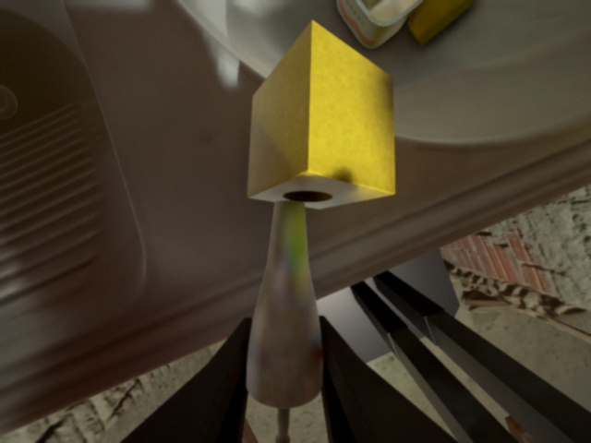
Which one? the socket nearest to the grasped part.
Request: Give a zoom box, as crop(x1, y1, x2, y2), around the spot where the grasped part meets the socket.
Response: crop(160, 120, 410, 370)
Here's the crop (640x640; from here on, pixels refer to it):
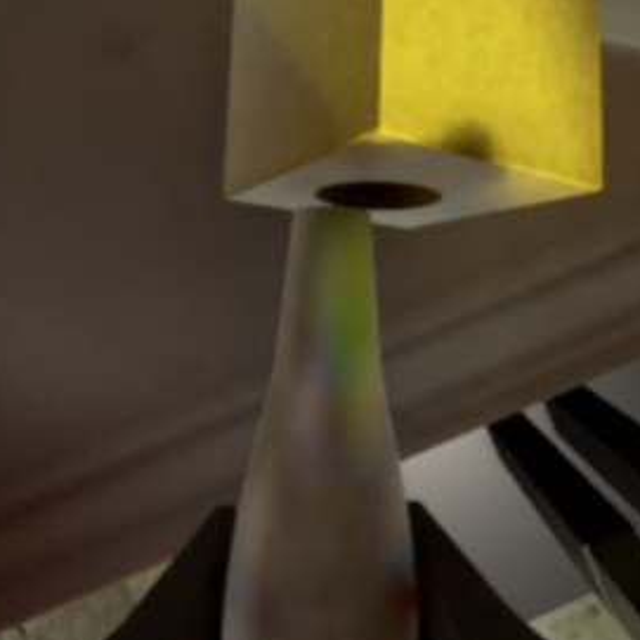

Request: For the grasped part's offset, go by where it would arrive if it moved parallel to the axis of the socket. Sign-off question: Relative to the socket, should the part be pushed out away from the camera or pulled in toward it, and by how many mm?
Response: Out away from the camera, 4.2 mm

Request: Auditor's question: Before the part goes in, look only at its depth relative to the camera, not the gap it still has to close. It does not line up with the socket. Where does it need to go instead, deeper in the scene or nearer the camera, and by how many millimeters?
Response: Deeper in the scene, 4.2 mm

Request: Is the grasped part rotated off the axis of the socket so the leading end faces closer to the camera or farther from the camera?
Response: Closer

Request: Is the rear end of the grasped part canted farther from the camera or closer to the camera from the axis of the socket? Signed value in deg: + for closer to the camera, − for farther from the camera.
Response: -5.3

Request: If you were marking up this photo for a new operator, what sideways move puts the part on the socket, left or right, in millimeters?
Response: Right, 7.2 mm

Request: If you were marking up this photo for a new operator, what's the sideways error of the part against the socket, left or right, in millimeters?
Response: Left, 7.2 mm

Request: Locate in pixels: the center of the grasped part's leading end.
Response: (332, 210)

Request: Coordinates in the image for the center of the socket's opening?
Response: (378, 197)

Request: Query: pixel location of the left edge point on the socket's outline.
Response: (314, 195)

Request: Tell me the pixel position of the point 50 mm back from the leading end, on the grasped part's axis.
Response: (322, 536)

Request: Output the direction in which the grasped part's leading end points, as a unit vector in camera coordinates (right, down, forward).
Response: [0.03, -1.00, 0.03]

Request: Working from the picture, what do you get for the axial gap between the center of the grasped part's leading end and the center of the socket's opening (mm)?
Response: 3.3 mm

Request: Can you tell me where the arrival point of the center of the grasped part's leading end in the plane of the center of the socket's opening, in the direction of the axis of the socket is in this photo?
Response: (333, 189)
